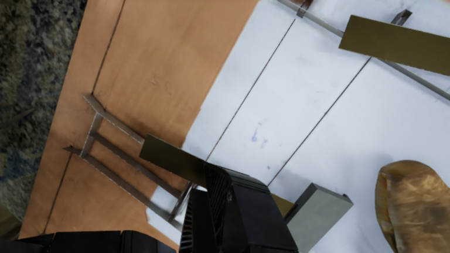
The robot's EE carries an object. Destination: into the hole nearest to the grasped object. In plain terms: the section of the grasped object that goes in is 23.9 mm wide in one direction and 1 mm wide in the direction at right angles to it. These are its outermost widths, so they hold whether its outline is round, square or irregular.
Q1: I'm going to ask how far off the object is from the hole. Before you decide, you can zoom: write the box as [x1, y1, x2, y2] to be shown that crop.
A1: [250, 153, 350, 253]
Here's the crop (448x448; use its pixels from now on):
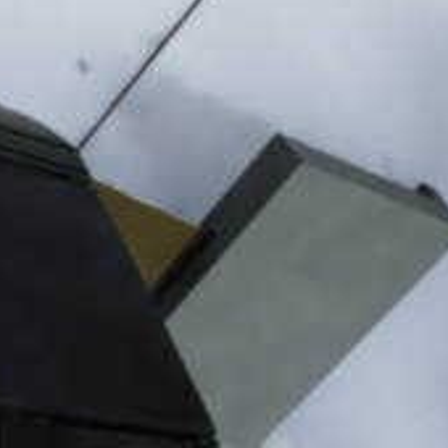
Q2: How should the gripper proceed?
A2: Tilt the object's rear end 5.9° down in the image and 12.5° towards the camera, pivoting on its leading end. Then push it straight in.
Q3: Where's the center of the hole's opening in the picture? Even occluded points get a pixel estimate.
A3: x=175, y=275
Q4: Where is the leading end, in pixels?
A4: x=165, y=269
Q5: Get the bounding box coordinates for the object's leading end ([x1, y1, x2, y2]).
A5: [131, 225, 200, 311]
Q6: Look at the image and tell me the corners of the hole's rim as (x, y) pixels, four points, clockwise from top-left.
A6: x=211, y=225, x=216, y=233, x=140, y=323, x=136, y=315
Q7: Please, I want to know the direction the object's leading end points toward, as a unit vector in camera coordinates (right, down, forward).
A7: [0.89, 0.44, 0.06]
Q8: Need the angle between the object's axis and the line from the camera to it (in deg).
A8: 60.1°
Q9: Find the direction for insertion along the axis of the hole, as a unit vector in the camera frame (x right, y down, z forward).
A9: [0.86, 0.40, 0.30]
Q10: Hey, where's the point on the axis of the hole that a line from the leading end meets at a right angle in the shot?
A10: x=165, y=272
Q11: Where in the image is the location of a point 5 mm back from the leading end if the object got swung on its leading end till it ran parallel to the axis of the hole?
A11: x=144, y=262
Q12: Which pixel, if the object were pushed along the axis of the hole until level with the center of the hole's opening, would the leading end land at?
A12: x=175, y=273
